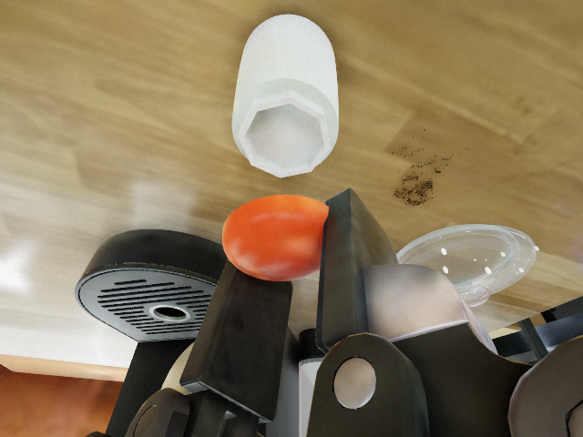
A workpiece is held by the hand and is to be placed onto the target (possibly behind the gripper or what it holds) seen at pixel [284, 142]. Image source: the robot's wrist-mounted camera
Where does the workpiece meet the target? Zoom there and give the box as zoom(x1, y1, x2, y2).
zoom(120, 0, 440, 320)
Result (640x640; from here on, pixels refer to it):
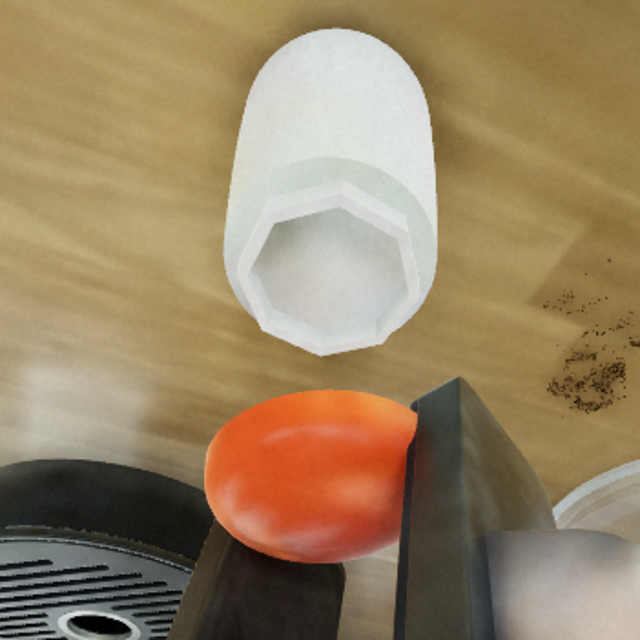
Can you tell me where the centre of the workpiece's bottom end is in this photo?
(324, 465)
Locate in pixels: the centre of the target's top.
(329, 284)
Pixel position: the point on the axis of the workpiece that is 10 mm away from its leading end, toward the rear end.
(328, 536)
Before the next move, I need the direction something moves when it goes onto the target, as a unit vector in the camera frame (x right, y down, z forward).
[0.01, -0.74, 0.67]
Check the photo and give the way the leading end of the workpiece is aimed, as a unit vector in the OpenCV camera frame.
[-0.07, -0.79, 0.61]
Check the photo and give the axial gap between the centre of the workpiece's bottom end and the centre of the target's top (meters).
0.0183
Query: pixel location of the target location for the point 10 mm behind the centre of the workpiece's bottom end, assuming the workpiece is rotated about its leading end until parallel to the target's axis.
(321, 533)
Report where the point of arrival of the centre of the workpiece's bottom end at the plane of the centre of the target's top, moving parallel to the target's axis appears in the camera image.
(328, 370)
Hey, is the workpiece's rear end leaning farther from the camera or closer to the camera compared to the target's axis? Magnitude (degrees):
4 degrees farther
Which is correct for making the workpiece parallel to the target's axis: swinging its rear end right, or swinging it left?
Left
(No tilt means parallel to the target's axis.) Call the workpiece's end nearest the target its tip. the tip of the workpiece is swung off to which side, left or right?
left
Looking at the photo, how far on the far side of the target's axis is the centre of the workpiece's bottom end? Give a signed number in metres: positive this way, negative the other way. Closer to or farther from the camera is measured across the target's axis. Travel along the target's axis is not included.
0.0146
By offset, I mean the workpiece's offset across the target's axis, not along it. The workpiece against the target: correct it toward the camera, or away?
toward the camera
